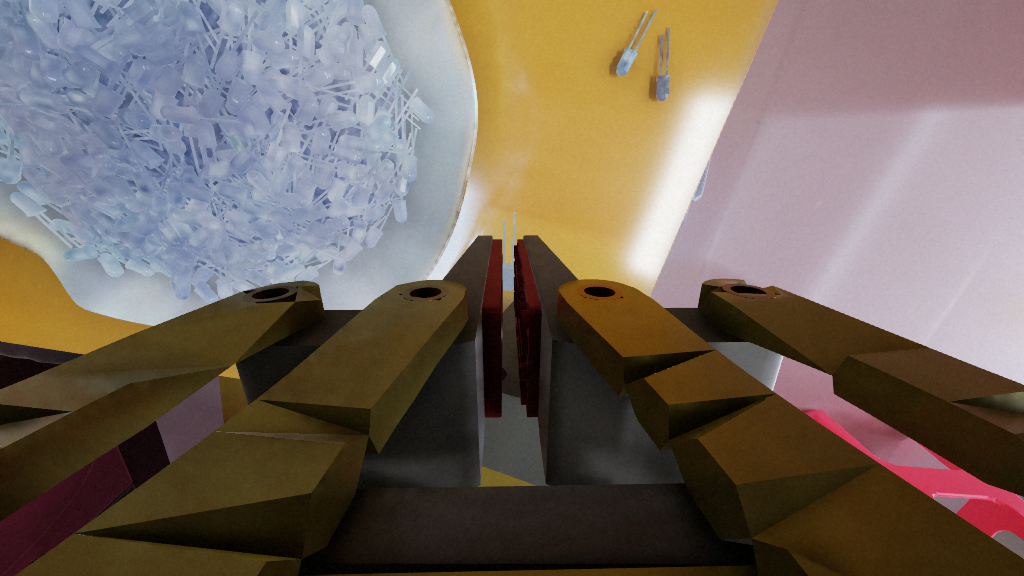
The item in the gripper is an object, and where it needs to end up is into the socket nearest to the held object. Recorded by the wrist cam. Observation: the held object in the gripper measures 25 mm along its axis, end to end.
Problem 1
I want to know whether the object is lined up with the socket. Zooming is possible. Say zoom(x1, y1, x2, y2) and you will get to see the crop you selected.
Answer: zoom(380, 190, 610, 420)
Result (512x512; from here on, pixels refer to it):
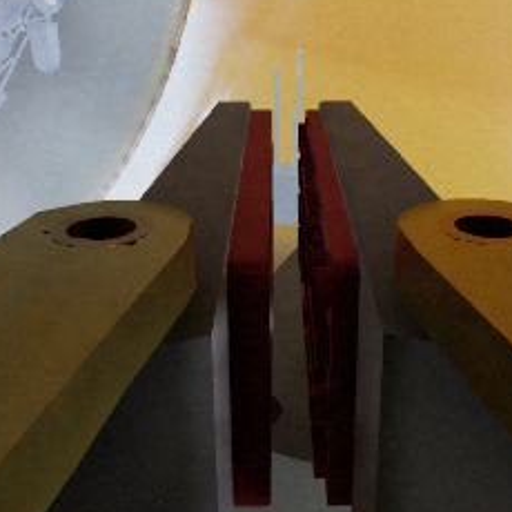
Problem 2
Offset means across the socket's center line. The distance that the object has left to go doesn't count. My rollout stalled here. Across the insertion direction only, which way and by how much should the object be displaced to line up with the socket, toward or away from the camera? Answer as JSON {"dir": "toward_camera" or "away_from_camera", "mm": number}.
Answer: {"dir": "toward_camera", "mm": 4.6}
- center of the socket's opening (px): x=253, y=409
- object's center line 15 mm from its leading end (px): x=286, y=124
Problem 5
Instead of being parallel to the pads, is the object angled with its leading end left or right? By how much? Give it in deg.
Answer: 2° left
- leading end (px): x=283, y=223
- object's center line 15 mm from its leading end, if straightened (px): x=285, y=124
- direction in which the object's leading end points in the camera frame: [-0.03, 0.92, 0.40]
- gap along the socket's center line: 29.5 mm
